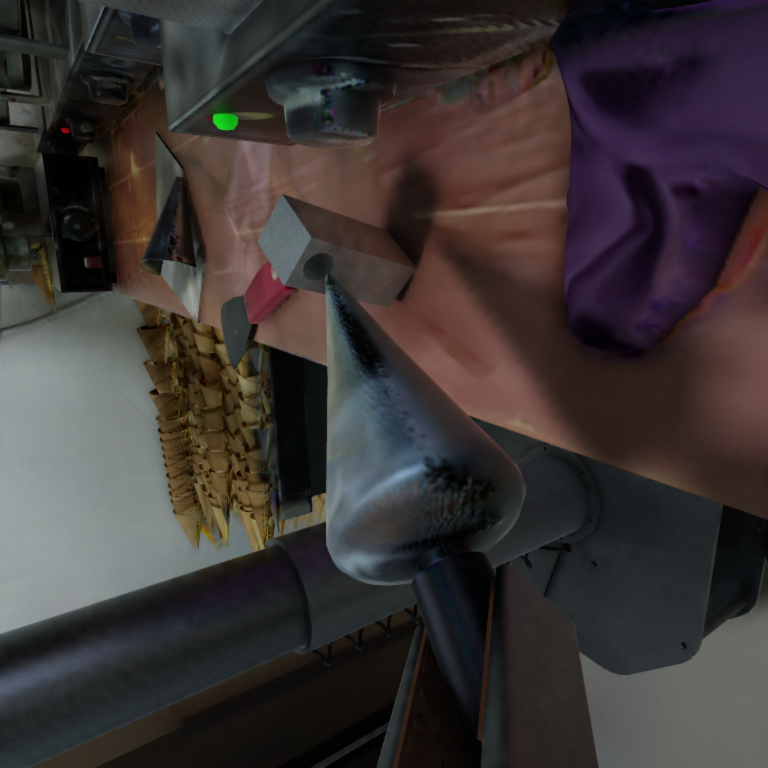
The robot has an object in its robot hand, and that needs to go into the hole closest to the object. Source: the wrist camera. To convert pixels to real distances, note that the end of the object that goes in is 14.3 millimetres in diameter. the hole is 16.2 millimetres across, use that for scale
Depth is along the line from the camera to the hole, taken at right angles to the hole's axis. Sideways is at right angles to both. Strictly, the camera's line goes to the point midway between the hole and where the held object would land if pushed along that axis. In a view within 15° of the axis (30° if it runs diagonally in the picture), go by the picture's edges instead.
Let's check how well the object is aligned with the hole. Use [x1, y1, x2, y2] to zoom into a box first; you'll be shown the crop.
[280, 220, 410, 350]
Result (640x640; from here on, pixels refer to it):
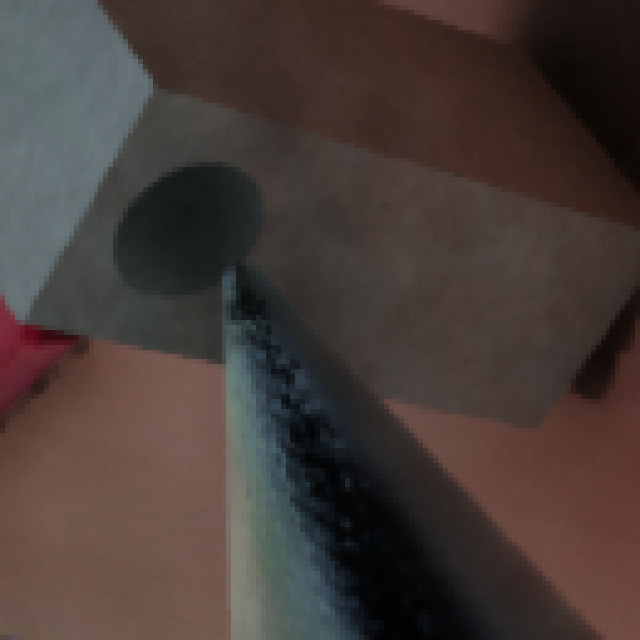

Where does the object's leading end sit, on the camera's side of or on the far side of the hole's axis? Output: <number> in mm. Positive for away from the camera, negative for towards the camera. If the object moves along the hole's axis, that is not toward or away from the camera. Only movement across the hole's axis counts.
+4.8

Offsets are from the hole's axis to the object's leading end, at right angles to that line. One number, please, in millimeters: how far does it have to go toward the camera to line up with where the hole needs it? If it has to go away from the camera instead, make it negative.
+4.8 mm
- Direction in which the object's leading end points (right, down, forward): [-0.30, -0.69, 0.66]
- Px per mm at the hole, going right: 10.1

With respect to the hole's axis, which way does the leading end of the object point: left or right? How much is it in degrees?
7° right

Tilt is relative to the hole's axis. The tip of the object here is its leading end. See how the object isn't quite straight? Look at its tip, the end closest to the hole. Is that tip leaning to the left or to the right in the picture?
Right

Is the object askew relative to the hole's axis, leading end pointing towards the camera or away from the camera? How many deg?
10° away

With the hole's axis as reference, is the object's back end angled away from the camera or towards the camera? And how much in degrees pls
10° towards
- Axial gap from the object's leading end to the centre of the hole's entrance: 2.9 mm
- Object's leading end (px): [237, 267]
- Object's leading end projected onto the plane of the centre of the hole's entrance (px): [225, 249]
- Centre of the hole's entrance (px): [189, 232]
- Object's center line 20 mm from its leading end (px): [286, 385]
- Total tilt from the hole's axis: 13°
